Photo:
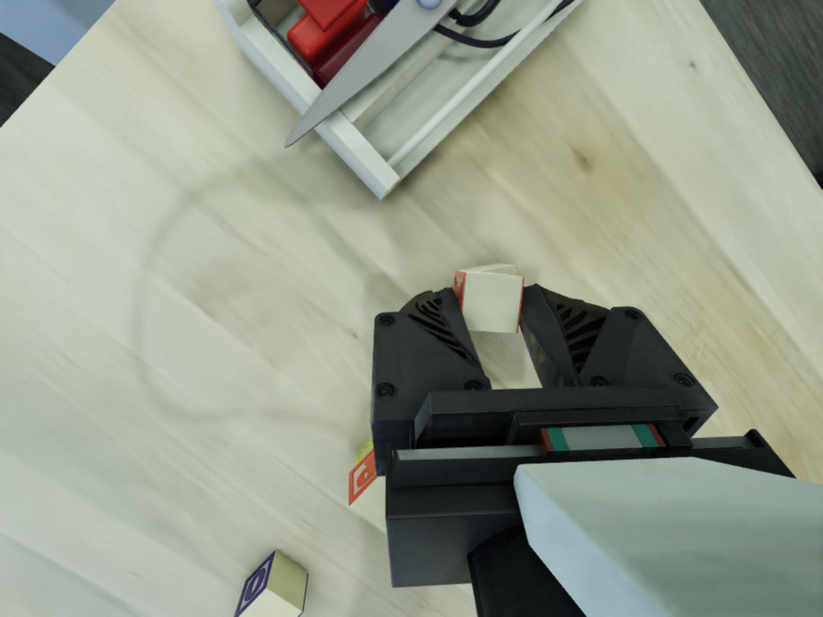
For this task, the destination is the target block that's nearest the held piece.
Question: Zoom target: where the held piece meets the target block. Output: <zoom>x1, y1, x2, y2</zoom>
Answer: <zoom>390, 220, 540, 370</zoom>
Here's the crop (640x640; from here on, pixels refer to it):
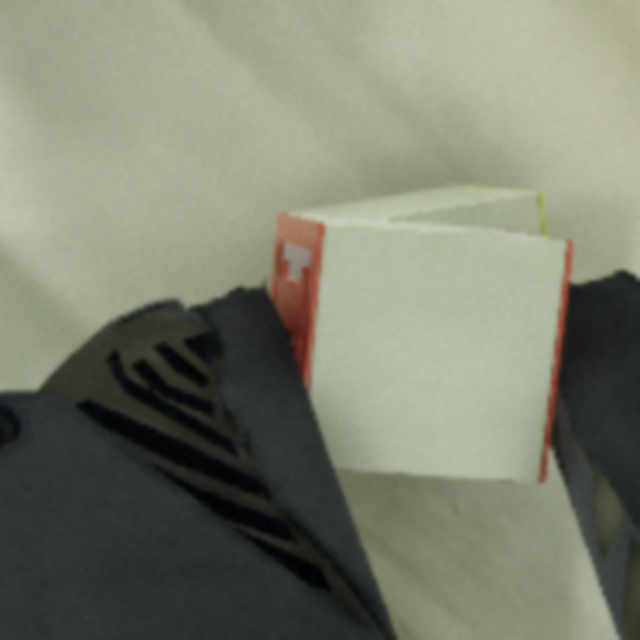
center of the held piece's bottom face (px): (377, 327)
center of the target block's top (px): (451, 312)
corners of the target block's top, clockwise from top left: (332, 225), (544, 190), (564, 396), (358, 434)
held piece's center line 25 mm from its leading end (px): (425, 351)
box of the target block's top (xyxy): [332, 190, 564, 434]
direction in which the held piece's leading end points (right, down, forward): [-0.05, -0.14, 0.99]
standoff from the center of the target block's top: 2.8 mm
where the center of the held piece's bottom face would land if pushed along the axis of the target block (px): (370, 325)
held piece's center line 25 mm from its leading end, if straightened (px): (446, 353)
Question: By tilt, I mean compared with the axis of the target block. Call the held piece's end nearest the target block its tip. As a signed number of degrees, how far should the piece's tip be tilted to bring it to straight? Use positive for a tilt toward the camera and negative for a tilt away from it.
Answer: +6°
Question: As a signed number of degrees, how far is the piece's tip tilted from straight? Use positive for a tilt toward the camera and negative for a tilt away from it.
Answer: -6°
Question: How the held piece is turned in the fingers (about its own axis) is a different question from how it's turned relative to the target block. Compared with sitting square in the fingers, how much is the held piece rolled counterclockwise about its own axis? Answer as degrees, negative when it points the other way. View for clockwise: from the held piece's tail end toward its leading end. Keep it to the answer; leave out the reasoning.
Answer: -5
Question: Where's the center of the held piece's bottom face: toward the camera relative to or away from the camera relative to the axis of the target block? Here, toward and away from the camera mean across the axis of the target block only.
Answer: toward
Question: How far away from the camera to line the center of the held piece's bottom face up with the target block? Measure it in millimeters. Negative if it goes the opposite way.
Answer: 10.4
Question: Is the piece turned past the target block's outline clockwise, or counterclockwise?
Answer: clockwise
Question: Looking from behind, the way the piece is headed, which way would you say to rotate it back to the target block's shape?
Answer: Counterclockwise.
